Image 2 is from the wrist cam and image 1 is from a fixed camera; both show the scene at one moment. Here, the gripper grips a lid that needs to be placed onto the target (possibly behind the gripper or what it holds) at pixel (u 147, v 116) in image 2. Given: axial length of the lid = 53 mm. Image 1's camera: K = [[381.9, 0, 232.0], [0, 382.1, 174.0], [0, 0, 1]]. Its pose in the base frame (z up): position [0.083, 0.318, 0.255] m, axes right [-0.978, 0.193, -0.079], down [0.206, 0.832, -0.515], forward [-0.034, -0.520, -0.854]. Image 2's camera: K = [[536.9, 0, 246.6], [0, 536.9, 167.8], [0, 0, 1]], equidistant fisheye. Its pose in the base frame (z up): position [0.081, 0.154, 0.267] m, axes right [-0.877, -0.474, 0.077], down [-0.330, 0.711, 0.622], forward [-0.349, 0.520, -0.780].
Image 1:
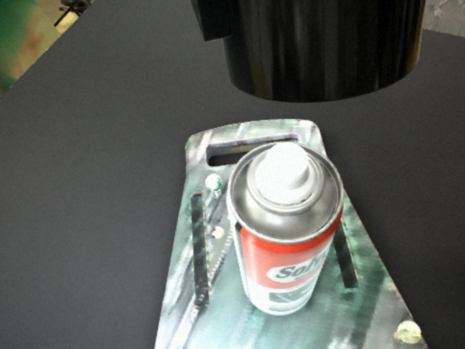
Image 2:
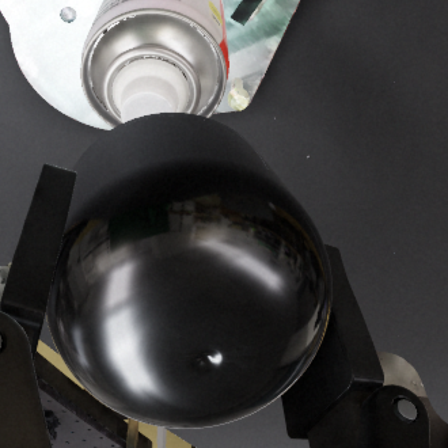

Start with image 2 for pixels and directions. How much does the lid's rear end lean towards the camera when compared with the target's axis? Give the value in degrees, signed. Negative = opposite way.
21

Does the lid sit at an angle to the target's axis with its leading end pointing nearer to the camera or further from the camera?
further

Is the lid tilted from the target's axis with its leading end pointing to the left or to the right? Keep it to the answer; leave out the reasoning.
left

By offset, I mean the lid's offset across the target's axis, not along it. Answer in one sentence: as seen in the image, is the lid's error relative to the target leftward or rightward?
Its error is rightward.

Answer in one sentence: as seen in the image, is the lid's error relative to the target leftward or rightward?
Its error is rightward.

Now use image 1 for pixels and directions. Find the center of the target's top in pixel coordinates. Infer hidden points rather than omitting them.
(287, 158)

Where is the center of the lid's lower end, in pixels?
(317, 59)

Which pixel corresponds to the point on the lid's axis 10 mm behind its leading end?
(316, 23)

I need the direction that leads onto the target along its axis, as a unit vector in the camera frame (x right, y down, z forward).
[0.08, 0.51, 0.85]

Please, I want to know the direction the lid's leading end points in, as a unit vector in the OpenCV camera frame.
[0.16, 0.78, 0.60]

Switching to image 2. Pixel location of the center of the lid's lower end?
(170, 221)

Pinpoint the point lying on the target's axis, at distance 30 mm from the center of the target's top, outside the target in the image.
(139, 180)

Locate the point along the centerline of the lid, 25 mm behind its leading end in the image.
(183, 272)

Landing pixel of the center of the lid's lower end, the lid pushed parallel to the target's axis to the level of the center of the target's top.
(175, 118)

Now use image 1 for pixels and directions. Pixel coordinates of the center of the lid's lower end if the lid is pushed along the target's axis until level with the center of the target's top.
(305, 147)
